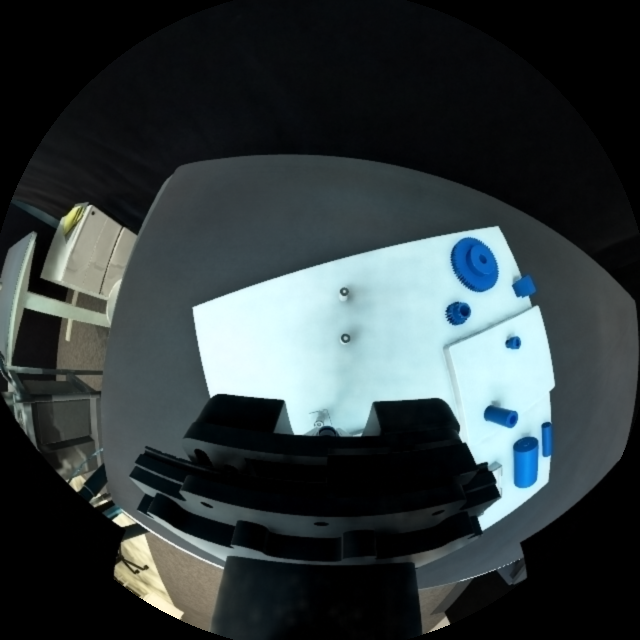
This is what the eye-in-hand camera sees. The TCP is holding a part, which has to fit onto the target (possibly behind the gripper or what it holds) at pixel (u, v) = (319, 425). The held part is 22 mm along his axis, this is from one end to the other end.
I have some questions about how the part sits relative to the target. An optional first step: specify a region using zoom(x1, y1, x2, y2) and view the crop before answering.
zoom(270, 370, 370, 470)
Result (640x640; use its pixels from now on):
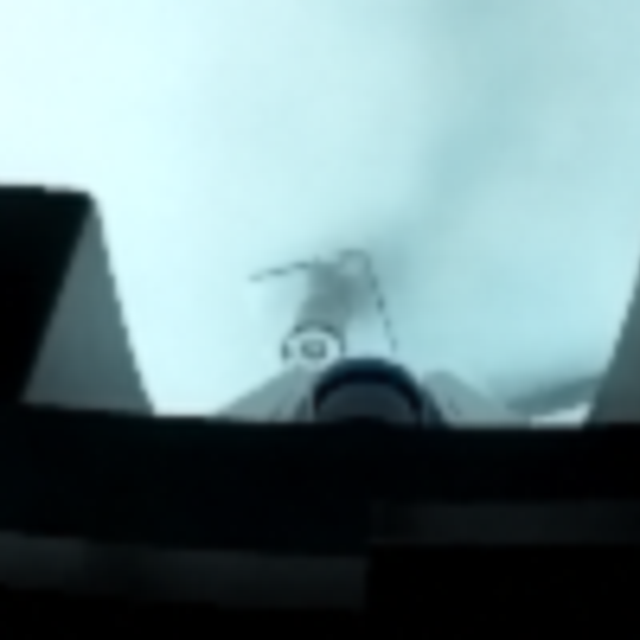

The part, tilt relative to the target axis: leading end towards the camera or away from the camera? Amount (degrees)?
Unclear from this view: somewhere between 29.0° towards and 18.0° away. I'd look again from closer, or from another side.

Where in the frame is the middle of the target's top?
(313, 354)

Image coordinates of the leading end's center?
(366, 408)

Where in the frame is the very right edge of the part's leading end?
(428, 415)

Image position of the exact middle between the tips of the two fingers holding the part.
(362, 398)

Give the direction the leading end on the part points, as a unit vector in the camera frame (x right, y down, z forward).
[0.06, 0.02, 1.00]
